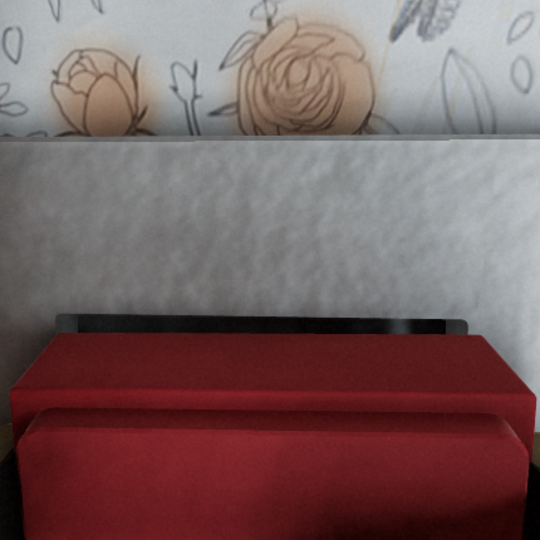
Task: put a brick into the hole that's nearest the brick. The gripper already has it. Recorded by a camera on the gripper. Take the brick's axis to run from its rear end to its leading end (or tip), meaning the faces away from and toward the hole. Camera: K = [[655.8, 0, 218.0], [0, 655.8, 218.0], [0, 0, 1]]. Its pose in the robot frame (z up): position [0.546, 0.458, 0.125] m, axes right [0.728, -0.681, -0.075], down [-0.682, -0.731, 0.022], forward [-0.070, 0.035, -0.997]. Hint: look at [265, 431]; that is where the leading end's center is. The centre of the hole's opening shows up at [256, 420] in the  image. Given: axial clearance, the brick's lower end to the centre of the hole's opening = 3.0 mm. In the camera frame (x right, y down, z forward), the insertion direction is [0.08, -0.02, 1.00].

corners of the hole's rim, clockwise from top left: [55, 313], [468, 319], [465, 531], [56, 515]
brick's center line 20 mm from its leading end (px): [266, 513]
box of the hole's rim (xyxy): [55, 313, 468, 531]
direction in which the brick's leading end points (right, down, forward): [0.07, -0.19, 0.98]
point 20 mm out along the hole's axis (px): [253, 471]
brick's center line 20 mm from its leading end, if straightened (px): [265, 487]
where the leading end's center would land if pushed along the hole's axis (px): [266, 424]

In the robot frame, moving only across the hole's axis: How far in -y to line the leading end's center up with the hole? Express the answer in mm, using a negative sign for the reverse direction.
-1.5

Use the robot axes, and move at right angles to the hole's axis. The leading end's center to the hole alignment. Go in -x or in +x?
-x

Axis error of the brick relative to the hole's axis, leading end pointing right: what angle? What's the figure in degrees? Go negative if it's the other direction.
-0.7

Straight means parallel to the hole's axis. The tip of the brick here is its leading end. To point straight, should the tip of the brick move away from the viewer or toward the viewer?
away

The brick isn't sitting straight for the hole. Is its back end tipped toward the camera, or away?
Away

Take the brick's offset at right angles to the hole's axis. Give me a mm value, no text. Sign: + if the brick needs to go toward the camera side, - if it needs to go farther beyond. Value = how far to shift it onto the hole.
0.6

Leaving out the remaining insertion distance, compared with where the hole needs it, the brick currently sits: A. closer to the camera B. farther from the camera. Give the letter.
B

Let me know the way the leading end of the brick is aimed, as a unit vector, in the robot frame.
[0.11, 0.13, -0.99]

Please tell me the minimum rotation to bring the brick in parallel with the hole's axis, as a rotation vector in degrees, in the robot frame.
[-7, 6, 0]

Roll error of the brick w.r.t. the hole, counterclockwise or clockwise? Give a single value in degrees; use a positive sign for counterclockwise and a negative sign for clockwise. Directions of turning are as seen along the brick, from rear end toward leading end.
+0.6
